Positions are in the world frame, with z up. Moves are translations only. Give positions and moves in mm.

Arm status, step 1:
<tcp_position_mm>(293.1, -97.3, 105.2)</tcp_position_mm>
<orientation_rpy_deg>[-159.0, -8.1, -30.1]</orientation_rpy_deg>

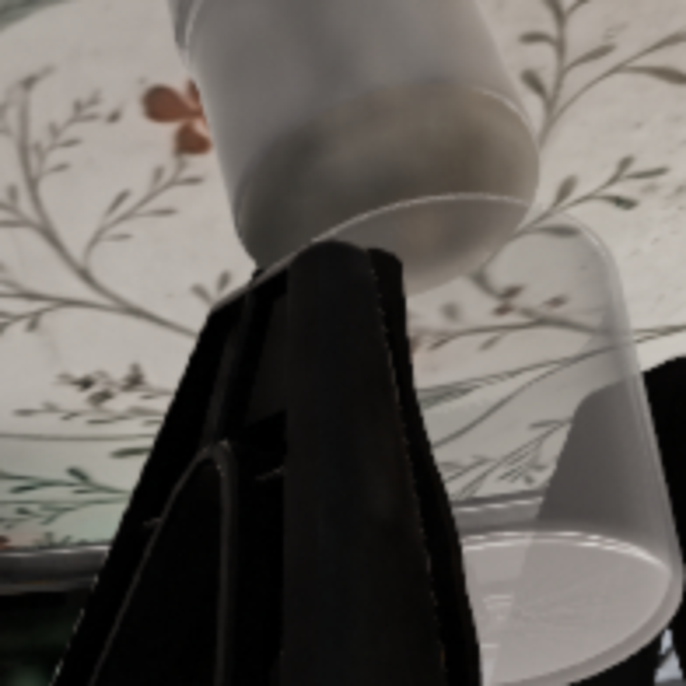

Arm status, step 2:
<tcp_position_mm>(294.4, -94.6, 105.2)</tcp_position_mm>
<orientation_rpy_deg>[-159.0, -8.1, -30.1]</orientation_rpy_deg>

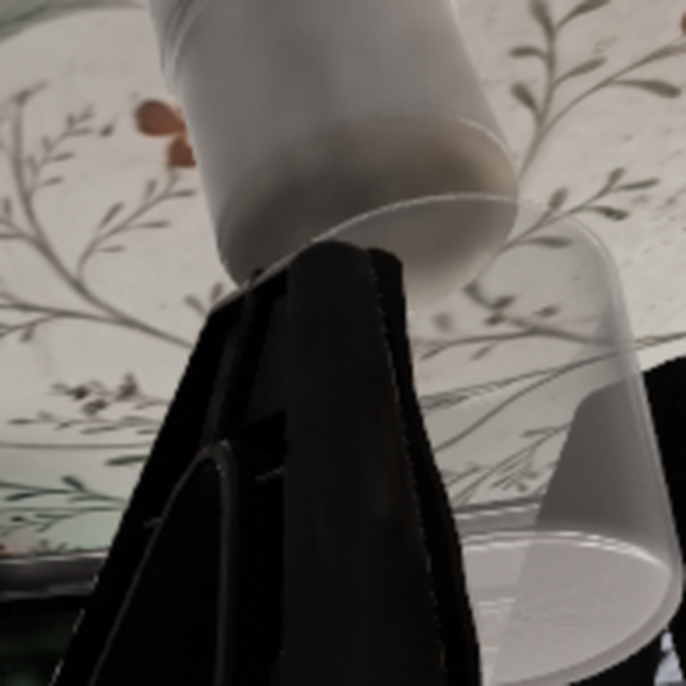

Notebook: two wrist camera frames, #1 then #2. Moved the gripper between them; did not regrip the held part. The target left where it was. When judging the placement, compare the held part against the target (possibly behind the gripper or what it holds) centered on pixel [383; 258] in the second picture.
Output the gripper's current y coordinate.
-94.6 mm
